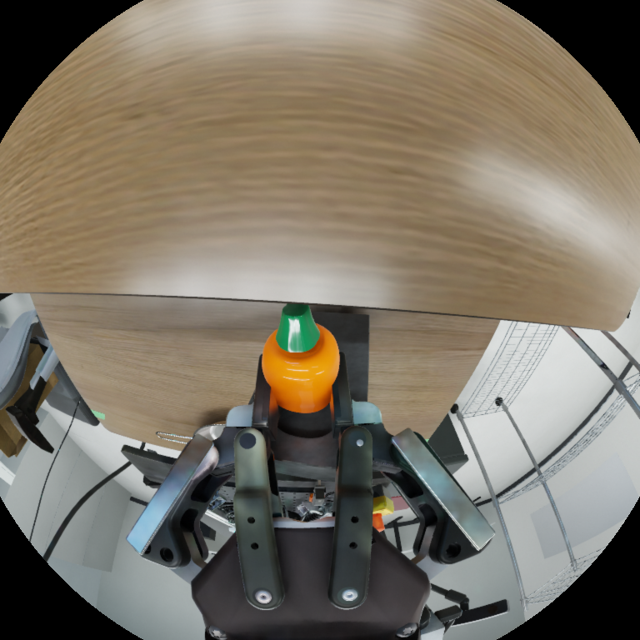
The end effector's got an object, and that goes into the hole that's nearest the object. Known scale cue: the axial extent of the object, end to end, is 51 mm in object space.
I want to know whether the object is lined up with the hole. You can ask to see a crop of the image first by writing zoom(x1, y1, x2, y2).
zoom(160, 190, 430, 460)
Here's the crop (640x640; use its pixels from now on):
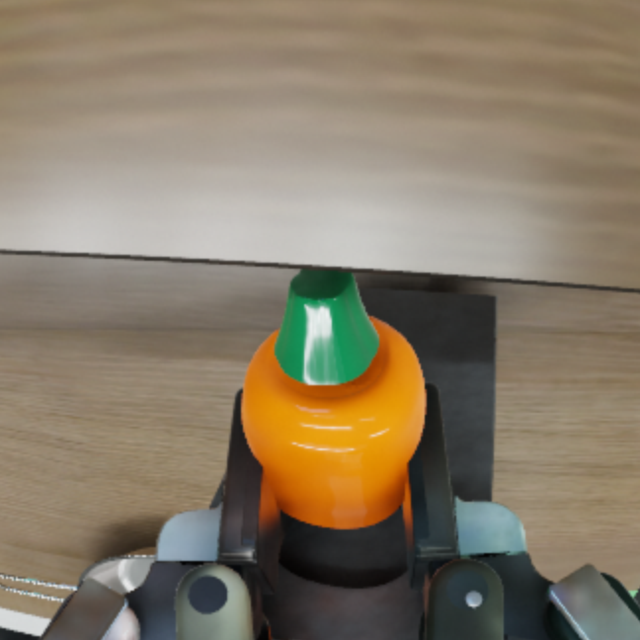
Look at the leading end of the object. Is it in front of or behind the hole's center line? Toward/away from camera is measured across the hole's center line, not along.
Behind
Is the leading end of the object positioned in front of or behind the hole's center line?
Behind
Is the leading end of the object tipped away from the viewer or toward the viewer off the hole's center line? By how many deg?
11.7° away
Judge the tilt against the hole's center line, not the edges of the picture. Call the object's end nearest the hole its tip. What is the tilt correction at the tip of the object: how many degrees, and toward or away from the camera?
11.7° toward the camera
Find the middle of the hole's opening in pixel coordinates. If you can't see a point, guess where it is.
(348, 523)
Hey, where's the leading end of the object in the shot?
(339, 465)
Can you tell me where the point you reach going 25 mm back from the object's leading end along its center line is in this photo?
(330, 395)
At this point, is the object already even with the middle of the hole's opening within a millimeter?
No
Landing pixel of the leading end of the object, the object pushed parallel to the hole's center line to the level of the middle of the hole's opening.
(345, 513)
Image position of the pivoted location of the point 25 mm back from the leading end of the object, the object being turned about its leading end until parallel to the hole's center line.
(328, 375)
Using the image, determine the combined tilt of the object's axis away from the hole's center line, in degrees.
11.7
